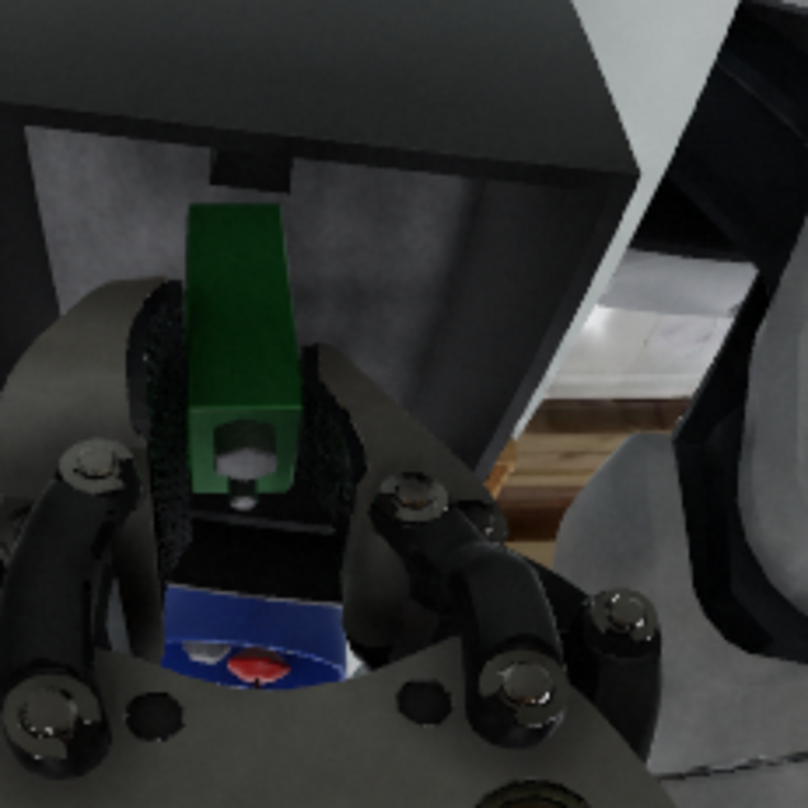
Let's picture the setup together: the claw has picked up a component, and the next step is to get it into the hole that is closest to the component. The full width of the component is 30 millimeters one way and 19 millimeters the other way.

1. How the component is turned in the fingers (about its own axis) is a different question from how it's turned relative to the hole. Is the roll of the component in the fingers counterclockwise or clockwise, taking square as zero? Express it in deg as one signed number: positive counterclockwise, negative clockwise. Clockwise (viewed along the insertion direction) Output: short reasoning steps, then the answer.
Across its leading end, its midline runs from (188, 252) to (276, 252)
Square in the fingers, that would run from (188, 252) to (276, 252)
So it's rolled about 0°
So: 0
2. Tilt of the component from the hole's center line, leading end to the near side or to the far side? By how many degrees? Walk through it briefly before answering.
If it were straight, the component would be seen about 47° from end-on
It's seen about 45° from end-on
Its rear end leans 47 - 45 = 2° to the near side, so its leading end points to the far side
So: far side, 2 degrees
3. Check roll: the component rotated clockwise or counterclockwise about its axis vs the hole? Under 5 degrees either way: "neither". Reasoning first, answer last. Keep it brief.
Across its leading end, its midline runs from (188, 252) to (276, 252)
Matched to the hole, that would run from (188, 252) to (276, 252)
So it's rolled about 0°
So: neither
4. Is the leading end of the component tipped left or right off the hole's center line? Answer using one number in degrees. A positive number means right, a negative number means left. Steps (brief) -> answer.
Leading end at (232, 252)
50 mm back along its center line: (243, 456)
If it were straight, that would be at (191, 458)
The difference has a component of 49.7 px right
At about 5.84 px/mm, that's 49.7 / 5.84 = 8.5 mm
Its rear end leans asin(8.5 / 50) = 10° that way, so its leading end points left
So: -10
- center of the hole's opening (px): (251, 141)
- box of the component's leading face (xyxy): [187, 199, 281, 298]
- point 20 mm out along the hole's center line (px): (240, 196)
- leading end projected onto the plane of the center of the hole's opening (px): (254, 147)
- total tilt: 10 degrees
